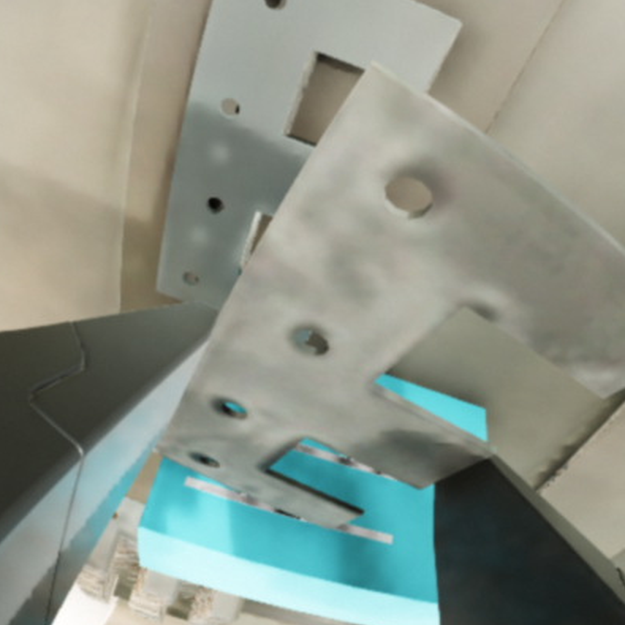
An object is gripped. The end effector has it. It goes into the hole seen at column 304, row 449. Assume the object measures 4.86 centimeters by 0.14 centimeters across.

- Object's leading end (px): (243,491)
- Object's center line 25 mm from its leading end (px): (280,461)
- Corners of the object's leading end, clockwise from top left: (154,446), (330,525), (328,530), (151,451)
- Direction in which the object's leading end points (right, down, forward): [-0.49, 0.43, 0.76]
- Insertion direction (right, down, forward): [-0.35, 0.59, 0.73]
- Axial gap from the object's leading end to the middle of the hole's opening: 9.1 mm
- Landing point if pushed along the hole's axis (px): (237,505)
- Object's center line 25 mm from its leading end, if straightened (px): (264,441)
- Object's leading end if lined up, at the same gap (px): (313,433)
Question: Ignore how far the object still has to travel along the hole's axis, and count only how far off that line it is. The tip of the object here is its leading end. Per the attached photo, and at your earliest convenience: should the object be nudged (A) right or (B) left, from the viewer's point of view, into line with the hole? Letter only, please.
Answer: A
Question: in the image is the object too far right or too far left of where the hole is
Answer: too far left
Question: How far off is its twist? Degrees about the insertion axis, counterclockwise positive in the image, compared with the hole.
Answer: -3
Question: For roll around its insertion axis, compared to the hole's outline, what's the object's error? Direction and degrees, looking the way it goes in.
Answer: Clockwise 3°
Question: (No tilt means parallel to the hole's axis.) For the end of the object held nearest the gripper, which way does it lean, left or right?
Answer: right
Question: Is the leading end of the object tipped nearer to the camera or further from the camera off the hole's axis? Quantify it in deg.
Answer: Further, 5°
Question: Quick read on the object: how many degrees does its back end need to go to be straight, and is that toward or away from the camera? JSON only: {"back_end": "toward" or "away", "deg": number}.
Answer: {"back_end": "away", "deg": 5}
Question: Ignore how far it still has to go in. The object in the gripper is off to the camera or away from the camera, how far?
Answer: To the camera, 25.2 mm.
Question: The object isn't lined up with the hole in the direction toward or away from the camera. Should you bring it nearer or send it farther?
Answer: Farther
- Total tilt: 12°
